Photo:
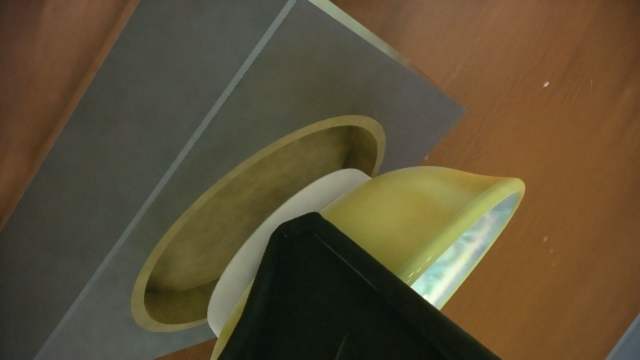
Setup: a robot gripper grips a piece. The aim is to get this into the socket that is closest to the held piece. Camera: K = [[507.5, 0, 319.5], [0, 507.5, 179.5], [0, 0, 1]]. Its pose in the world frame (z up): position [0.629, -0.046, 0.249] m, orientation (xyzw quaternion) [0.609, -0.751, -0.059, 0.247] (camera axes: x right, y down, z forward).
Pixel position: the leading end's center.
[292, 251]
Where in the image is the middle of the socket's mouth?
[273, 231]
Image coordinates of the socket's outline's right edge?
[377, 146]
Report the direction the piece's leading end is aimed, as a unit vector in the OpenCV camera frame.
[-0.70, -0.61, 0.38]
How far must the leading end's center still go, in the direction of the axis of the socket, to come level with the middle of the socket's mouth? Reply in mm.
8.0 mm
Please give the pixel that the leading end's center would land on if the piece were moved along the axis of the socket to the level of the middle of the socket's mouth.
[278, 233]
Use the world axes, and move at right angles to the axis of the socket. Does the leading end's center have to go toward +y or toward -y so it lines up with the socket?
+y
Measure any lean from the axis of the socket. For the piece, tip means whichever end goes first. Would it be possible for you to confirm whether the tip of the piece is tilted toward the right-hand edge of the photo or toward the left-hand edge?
It is tilted toward the left-hand edge.
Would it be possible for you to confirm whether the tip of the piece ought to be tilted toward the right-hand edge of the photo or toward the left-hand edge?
It ought to be tilted toward the right-hand edge.
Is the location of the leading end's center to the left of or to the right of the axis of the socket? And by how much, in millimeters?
0.9 mm right
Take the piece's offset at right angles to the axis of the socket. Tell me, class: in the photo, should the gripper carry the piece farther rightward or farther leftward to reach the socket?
It should carry it farther leftward.
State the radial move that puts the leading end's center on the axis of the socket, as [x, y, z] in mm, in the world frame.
[2.9, 1.8, 2.7]
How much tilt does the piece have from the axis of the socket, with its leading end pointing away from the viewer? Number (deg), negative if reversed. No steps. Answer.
1
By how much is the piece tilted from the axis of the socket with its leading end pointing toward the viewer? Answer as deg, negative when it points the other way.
-1
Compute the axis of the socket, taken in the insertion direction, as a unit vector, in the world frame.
[0.52, 0.34, -0.78]
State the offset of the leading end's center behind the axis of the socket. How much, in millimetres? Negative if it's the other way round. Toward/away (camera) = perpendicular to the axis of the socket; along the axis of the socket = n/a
4.3
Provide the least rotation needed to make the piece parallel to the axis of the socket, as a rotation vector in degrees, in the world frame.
[-4, -3, -4]
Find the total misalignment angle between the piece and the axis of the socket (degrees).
6
